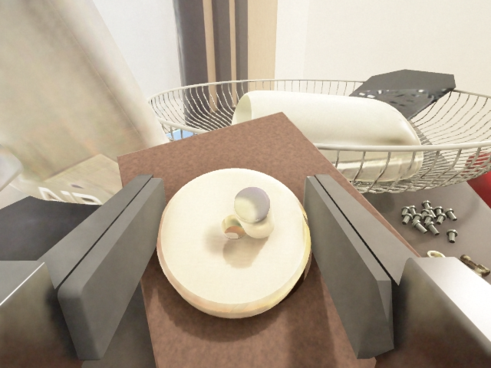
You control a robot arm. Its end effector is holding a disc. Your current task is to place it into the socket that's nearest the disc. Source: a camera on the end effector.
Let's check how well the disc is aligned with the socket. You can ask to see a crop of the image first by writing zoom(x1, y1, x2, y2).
zoom(110, 68, 410, 368)
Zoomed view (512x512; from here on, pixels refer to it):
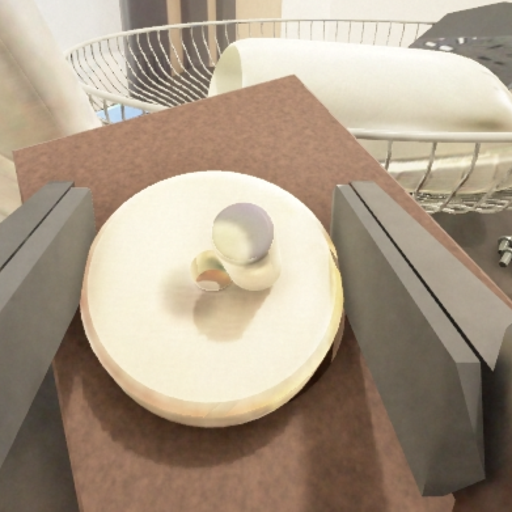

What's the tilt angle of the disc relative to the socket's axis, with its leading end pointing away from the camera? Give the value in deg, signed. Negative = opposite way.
+7

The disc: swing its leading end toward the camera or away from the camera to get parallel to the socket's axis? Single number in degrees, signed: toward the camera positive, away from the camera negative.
+7

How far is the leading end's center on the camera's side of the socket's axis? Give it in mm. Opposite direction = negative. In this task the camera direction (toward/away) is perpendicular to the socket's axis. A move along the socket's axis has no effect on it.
+3.1

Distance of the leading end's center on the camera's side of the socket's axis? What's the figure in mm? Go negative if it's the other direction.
+3.1

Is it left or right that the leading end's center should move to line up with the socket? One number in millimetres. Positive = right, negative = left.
+3.5
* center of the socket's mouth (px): (232, 297)
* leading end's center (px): (213, 300)
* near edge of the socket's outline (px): (239, 416)
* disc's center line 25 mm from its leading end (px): (210, 226)
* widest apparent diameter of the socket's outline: 224 px
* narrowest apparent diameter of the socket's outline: 203 px
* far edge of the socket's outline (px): (228, 212)
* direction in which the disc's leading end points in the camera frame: [-0.02, 0.57, 0.82]
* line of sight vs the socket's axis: 29 degrees
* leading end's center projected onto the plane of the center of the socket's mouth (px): (214, 313)
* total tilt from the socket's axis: 7 degrees
